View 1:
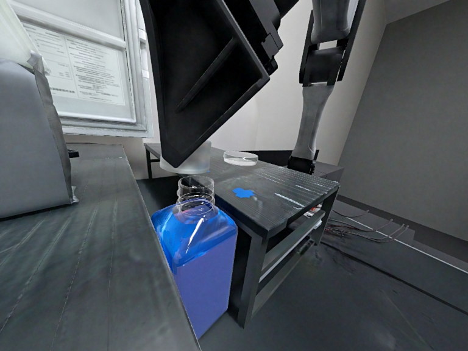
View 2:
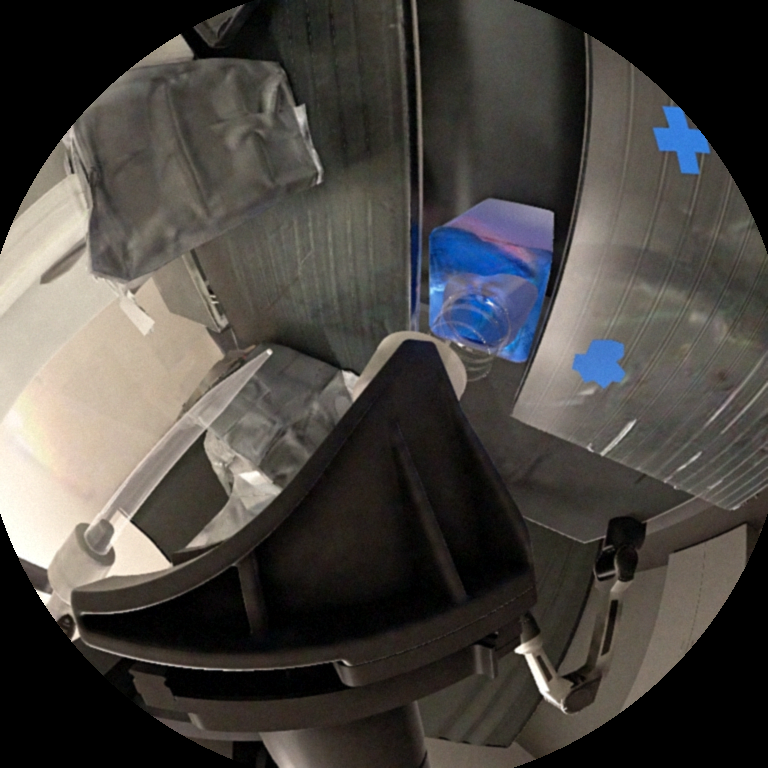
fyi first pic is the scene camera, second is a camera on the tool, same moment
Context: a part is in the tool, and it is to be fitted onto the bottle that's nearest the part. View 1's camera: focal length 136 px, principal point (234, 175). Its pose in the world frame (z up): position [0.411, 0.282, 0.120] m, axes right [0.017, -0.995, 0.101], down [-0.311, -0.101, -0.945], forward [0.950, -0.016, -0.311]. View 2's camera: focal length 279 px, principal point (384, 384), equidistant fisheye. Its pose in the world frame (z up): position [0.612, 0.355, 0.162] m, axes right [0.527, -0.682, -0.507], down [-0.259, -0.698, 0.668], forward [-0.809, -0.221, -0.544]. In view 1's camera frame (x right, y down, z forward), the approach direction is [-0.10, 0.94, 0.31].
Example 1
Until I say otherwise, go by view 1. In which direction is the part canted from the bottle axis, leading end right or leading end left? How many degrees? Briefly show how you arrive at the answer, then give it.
Leading end at (185, 167)
10 mm back along its center line: (186, 155)
If it were straight, that would be at (185, 155)
The difference has a component of 1.0 px right
At about 1.23 px/mm, that's 1.0 / 1.23 = 0.8 mm
Its rear end leans asin(0.8 / 10) = 5° that way, so its leading end points left
=> 5 deg left
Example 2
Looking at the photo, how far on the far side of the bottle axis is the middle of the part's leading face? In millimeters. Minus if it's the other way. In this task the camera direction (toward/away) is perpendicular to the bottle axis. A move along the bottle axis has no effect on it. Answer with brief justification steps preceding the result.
View 1: leading end at (185, 167), bottle at (196, 180)
View 2: leading end at (420, 369), bottle at (456, 354)
Let g be the gap along the axis, d the offset away from view 1's camera, and s the offset to the right in view 1
s ≈ -9.5 mm
In view 1 it looks 12.2 mm out along the axis: 0.93 g + 0.36 d + 0.01 s = 12.2
In view 2 it looks 13.0 mm out along the axis: 0.69 g - 0.71 d + 0.12 s = 13.0
Solving: g = 15.2 mm, d = -5.1 mm
=> -5.1
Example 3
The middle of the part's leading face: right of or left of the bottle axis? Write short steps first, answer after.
Leading end at (185, 167), bottle at (196, 180)
Gap along the axis ≈ 15.2 mm
Pushed straight on, it lands at (186, 183)
Its miss has a component of 10.5 px left
Scale that way ≈ 1.11 px/mm
Offset = 10.5 / 1.11 = 9.5 mm
=> Left
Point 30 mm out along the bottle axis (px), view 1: (197, 150)
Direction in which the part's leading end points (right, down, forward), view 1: [-0.18, 0.94, 0.28]
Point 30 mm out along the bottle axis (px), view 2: (429, 401)
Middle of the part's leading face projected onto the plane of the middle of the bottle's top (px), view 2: (434, 348)
